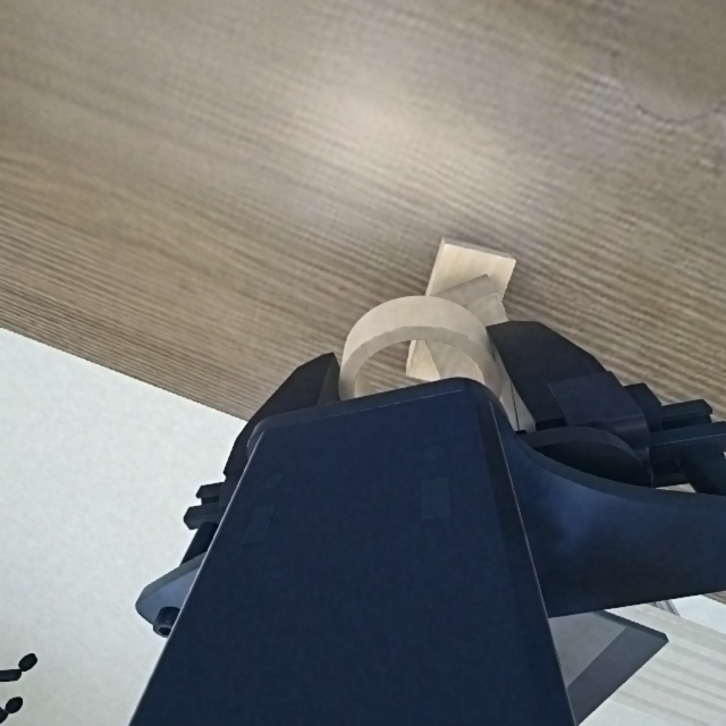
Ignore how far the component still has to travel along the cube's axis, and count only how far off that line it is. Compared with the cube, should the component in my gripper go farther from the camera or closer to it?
It should go farther from the camera.
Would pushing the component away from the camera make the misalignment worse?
No
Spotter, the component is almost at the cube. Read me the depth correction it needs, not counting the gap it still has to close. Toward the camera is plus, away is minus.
-9.0 mm
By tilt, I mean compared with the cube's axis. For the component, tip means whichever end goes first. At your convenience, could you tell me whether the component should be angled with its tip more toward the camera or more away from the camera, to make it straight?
Away
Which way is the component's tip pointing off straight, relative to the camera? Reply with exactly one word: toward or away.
toward
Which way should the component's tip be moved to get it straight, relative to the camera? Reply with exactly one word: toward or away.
away
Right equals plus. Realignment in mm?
17.1 mm
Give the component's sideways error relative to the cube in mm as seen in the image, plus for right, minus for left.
-17.1 mm
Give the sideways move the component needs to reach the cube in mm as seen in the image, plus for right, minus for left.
+17.1 mm
